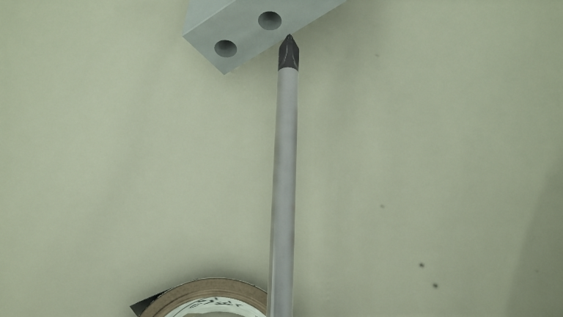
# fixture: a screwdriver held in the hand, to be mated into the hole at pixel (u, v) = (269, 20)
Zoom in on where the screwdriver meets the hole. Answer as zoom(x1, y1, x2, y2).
zoom(210, 0, 380, 170)
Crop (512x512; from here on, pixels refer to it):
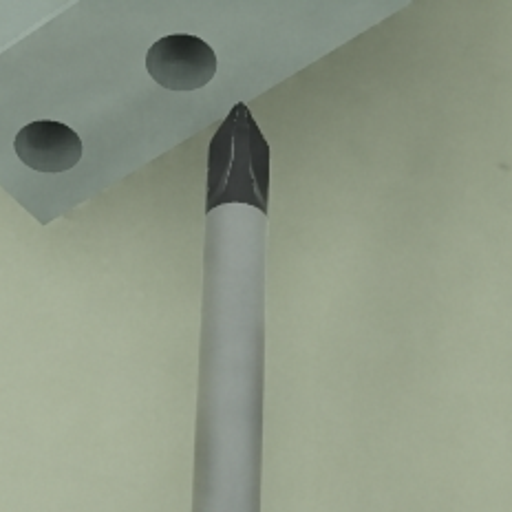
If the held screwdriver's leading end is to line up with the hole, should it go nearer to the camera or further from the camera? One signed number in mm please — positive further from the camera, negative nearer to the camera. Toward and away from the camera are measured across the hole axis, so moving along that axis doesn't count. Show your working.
Leading end at (240, 106), hole at (181, 62)
Gap along the axis ≈ 8.8 mm
Pushed straight in, it lands at (244, 40)
Its miss has a component of 27.6 px nearer to the camera
Scale that way ≈ 9.97 px/mm
Offset = 27.6 / 9.97 = 2.8 mm
So: 2.8
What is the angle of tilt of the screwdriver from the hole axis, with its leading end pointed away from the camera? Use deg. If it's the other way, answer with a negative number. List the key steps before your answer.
If it were straight, the screwdriver would be seen about 37° from end-on
It's seen about 49° from end-on
Its rear end leans 49 - 37 = 12° further from the camera, so its leading end points nearer to the camera
So: -12
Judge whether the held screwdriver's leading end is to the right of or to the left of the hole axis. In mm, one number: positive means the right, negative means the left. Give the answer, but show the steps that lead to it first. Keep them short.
Leading end at (240, 106), hole at (181, 62)
Gap along the axis ≈ 8.8 mm
Pushed straight in, it lands at (244, 40)
Its miss has a component of 61.1 px to the right
Scale that way ≈ 12.07 px/mm
Offset = 61.1 / 12.07 = 5.1 mm
So: 5.1
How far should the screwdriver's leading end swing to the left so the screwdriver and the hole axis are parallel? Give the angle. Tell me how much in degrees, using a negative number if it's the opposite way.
-1
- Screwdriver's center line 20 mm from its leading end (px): (231, 311)
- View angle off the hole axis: 36 degrees
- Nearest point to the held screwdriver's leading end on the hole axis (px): (175, 129)
